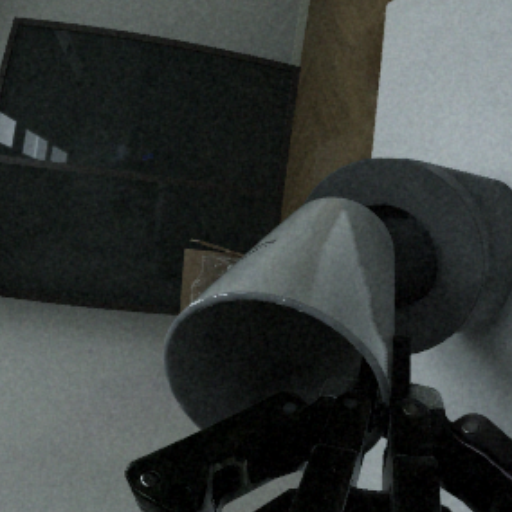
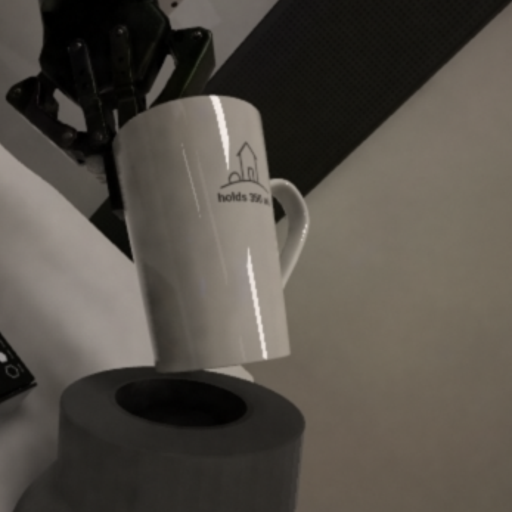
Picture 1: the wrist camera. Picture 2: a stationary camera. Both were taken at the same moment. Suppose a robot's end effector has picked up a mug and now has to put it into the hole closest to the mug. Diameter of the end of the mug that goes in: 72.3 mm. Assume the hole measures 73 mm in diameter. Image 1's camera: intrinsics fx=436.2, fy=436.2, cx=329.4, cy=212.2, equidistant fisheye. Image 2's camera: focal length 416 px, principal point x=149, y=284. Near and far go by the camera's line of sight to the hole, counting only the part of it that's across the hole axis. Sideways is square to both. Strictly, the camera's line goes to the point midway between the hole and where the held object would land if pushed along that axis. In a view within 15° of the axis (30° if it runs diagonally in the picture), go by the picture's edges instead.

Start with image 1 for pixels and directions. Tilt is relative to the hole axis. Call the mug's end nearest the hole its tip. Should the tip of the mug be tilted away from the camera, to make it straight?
No
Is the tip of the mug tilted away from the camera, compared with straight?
Yes
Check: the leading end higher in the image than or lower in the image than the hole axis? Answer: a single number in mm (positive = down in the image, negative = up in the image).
-18.3
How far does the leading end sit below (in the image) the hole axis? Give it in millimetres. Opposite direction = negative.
-18.3
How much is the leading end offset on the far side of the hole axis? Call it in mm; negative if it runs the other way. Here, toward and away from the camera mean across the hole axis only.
+12.6
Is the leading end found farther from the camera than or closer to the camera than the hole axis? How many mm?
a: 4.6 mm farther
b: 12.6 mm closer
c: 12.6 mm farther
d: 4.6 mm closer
c
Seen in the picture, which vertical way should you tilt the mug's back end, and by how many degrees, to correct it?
Up, 16.9°
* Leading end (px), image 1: x=335, y=253
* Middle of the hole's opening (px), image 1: x=381, y=261
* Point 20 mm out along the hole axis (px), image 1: x=370, y=268
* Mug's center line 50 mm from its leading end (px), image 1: x=317, y=293
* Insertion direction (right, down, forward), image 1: [0.42, -0.11, 0.90]
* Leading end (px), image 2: x=221, y=362
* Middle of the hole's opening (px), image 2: x=180, y=398
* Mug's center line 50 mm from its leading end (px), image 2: x=206, y=270
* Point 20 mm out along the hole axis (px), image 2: x=182, y=363
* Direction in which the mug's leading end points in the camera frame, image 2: [0.14, 0.98, -0.15]
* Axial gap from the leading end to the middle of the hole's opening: 24.7 mm
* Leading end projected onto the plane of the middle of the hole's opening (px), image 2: x=217, y=408
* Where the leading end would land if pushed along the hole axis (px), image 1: x=351, y=245
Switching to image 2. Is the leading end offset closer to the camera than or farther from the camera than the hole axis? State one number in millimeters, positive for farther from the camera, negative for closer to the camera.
-8.1
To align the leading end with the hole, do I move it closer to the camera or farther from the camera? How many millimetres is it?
Farther, 8.1 mm
